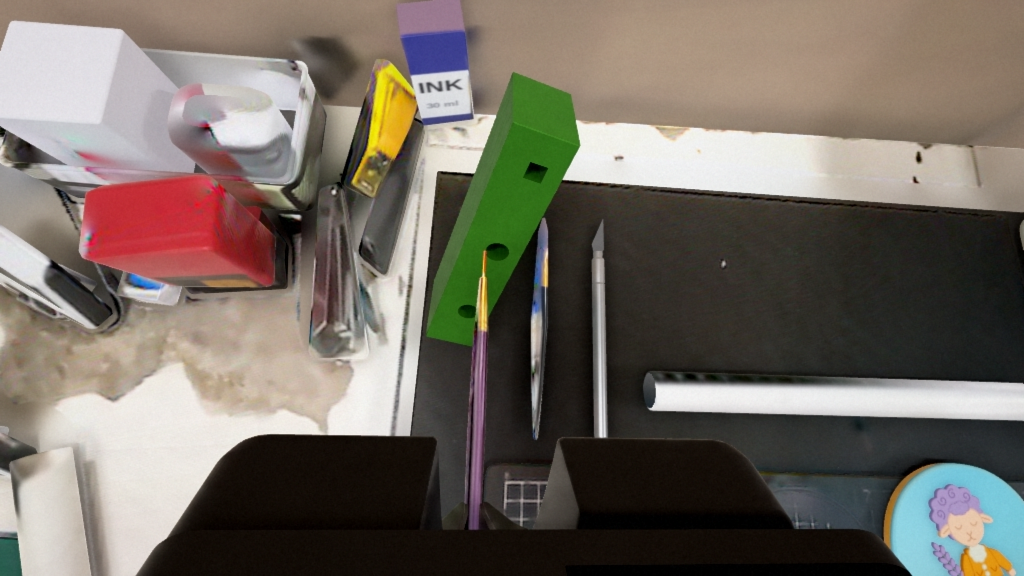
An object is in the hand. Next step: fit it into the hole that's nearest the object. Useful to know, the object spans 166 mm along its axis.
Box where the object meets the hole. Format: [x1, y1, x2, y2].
[390, 180, 540, 330]
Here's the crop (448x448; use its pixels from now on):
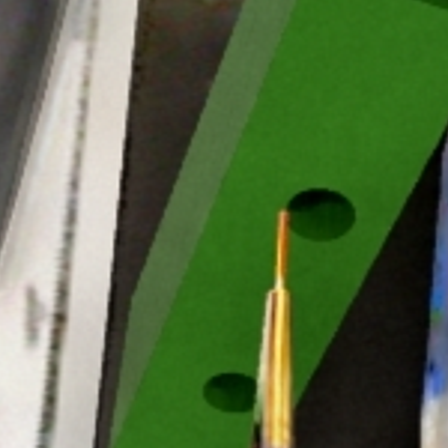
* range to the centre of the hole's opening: 21.5 cm

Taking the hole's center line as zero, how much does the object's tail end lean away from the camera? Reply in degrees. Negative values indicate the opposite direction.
14

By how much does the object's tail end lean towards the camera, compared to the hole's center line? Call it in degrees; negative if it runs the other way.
-14
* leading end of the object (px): x=283, y=213

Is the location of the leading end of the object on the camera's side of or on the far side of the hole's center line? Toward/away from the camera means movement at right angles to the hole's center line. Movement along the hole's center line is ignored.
camera's side

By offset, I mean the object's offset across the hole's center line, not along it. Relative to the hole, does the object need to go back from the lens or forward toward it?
Back from the lens, 10.5 mm.
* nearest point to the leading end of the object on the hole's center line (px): x=318, y=268
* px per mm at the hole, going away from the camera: 4.9
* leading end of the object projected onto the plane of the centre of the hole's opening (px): x=286, y=160
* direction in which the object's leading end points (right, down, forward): [0.01, -0.87, 0.49]
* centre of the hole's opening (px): x=320, y=215
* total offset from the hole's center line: 11.8 mm
